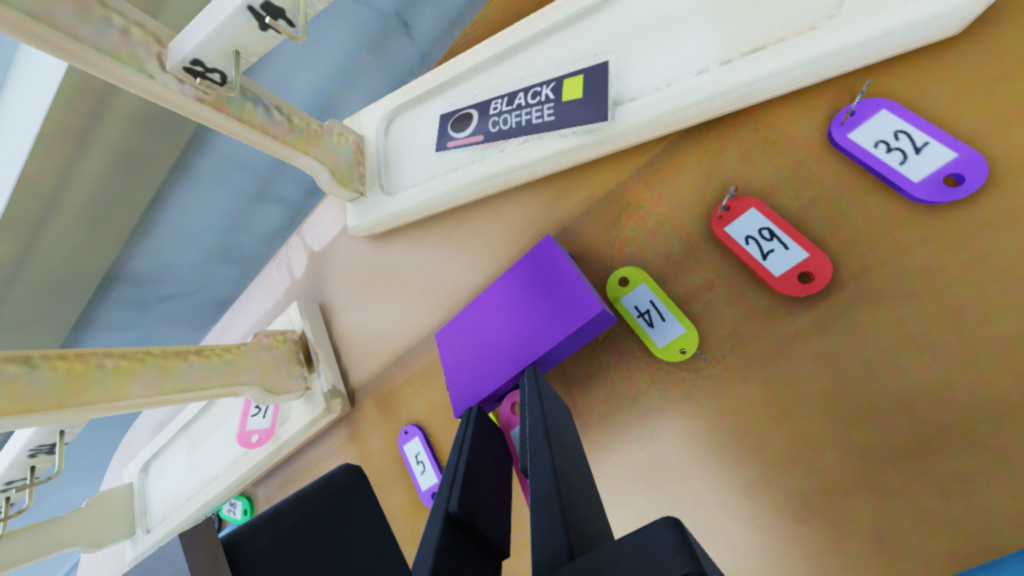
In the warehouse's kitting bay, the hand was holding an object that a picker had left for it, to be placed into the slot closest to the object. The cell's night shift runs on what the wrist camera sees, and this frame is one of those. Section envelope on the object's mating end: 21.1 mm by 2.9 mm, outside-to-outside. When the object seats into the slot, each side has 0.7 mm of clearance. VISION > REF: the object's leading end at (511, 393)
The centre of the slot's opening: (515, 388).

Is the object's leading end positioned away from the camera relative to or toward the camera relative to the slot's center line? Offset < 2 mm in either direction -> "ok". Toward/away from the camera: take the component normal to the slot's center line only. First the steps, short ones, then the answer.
Leading end at (511, 393), slot at (515, 388)
Gap along the axis ≈ 1.6 mm
Pushed straight in, it lands at (510, 389)
Its miss has a component of 1.0 px toward the camera
Scale that way ≈ 0.94 px/mm
Offset = 1.0 / 0.94 = 1.1 mm
Answer: ok
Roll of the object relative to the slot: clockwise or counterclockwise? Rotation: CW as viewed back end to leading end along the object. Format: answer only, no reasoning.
Counterclockwise
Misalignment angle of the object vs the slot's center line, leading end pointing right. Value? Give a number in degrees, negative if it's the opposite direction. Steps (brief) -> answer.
Leading end at (511, 393)
10 mm back along its center line: (521, 416)
If it were straight, that would be at (520, 417)
The difference has a component of 0.5 px right
At about 2.63 px/mm, that's 0.5 / 2.63 = 0.2 mm
Its back end leans asin(0.2 / 10) = 1° that way, so its leading end points left
Answer: -1
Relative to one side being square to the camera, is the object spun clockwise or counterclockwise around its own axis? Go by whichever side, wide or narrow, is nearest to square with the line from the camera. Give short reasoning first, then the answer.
Across its leading end, its midline runs from (502, 400) to (520, 386)
Square to the camera, that would run from (499, 398) to (523, 387)
So it's rolled about 35° counterclockwise
Answer: Counterclockwise
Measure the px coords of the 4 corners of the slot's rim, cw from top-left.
(492, 401), (533, 372), (539, 374), (499, 402)
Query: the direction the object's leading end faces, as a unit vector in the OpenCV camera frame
[-0.38, -0.71, 0.60]
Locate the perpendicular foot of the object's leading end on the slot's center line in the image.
(517, 391)
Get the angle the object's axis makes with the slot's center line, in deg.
2 degrees
